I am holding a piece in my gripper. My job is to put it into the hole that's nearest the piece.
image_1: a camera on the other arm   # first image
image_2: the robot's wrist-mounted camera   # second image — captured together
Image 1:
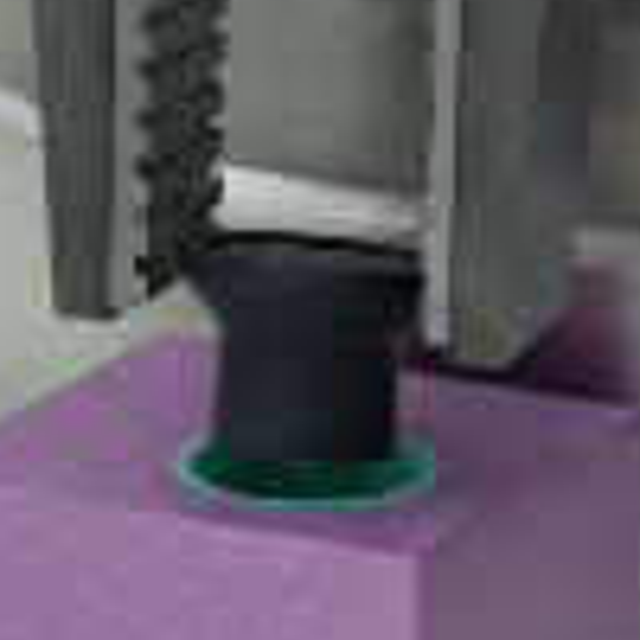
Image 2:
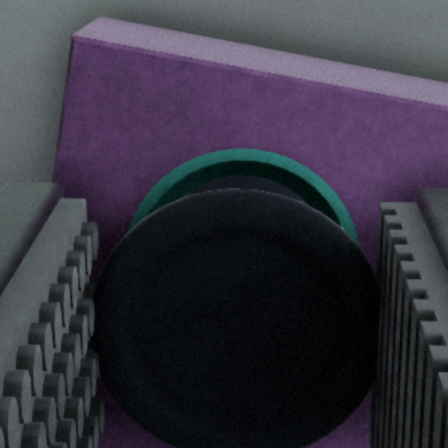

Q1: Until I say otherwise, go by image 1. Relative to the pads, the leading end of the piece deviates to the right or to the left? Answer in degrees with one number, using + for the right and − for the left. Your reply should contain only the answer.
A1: -0.3
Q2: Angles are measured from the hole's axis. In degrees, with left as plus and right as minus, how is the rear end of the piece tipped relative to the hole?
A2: -3.8°
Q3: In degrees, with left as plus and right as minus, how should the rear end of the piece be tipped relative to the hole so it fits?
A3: +3.8°
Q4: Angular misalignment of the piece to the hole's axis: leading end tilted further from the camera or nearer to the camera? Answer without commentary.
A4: Nearer
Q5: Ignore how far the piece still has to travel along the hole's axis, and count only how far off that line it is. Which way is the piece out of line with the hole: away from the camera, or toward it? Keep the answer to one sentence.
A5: It is out of line toward the camera.
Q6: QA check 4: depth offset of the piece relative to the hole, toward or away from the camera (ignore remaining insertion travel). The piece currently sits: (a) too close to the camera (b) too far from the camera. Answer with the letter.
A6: a
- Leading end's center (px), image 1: [302, 448]
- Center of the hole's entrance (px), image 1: [307, 465]
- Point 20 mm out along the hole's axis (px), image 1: [307, 239]
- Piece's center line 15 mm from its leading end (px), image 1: [314, 274]
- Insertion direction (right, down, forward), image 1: [-0.05, 0.91, 0.41]
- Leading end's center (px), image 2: [242, 255]
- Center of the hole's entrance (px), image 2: [242, 266]
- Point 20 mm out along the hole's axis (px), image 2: [242, 330]
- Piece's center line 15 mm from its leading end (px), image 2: [238, 326]
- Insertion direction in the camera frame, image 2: [-0.03, -0.31, 0.95]
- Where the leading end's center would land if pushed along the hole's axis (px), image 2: [242, 250]
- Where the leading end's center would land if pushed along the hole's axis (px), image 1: [302, 470]
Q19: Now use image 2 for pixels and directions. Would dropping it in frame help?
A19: Yes
